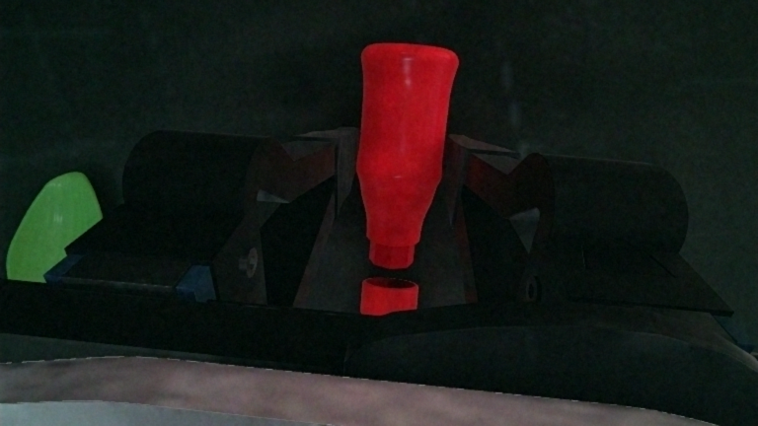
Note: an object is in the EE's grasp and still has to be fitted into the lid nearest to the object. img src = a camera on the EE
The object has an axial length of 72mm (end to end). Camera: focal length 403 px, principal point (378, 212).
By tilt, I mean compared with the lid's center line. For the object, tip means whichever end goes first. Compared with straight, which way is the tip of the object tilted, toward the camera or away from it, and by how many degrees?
Away from the camera, 15°
